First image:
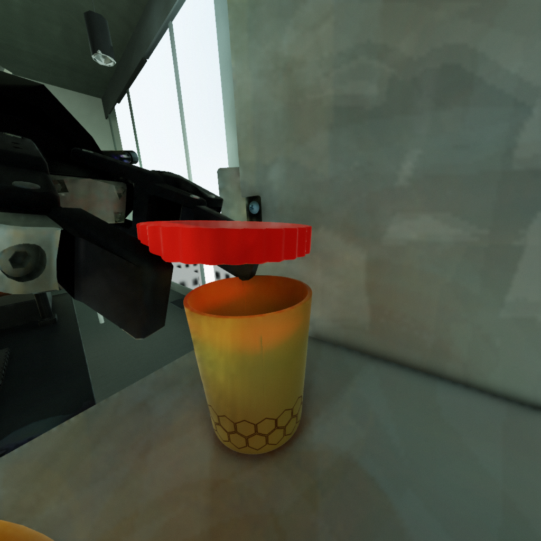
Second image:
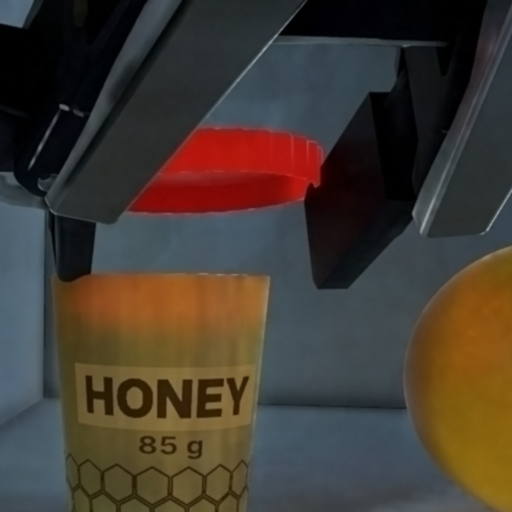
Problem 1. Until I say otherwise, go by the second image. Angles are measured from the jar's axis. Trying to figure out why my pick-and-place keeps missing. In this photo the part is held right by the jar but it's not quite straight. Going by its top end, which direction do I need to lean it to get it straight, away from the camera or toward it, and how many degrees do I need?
Toward the camera, 4°

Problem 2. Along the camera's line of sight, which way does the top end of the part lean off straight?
Away from the camera

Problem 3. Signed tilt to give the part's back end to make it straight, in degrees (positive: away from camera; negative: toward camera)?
-4°

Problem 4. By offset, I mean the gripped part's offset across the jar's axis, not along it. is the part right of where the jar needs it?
yes

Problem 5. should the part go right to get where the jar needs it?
no

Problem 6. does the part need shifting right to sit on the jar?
no
